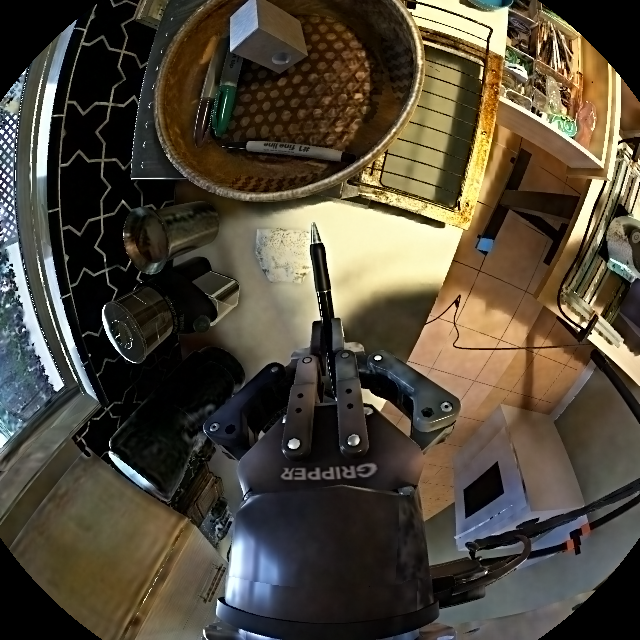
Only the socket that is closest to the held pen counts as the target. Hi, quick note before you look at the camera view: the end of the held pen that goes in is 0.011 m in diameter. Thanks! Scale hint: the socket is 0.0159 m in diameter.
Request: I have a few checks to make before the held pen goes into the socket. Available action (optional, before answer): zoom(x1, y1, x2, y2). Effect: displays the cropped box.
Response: zoom(160, 0, 450, 290)
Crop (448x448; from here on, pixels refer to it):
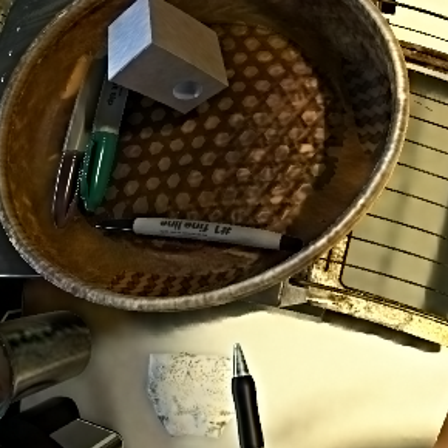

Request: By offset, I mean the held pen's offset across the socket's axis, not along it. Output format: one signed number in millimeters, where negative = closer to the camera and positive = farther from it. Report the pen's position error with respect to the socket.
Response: 3.4

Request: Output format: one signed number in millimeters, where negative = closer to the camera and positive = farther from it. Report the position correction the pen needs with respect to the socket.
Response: -3.4

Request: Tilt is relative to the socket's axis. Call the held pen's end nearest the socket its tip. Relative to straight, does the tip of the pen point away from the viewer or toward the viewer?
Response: toward

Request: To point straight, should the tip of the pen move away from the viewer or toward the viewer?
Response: away

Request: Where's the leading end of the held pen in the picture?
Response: (236, 343)

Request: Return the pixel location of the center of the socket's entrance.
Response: (187, 90)

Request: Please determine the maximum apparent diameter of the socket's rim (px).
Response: 30 px

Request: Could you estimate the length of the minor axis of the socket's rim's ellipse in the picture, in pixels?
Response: 18 px

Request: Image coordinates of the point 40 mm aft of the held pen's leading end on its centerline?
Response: (250, 431)

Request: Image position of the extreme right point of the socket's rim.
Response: (202, 88)

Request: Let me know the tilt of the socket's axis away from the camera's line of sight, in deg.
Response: 44 degrees

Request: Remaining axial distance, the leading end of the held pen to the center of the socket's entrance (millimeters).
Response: 154.0 mm

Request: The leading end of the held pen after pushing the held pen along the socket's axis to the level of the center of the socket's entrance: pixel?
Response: (196, 93)
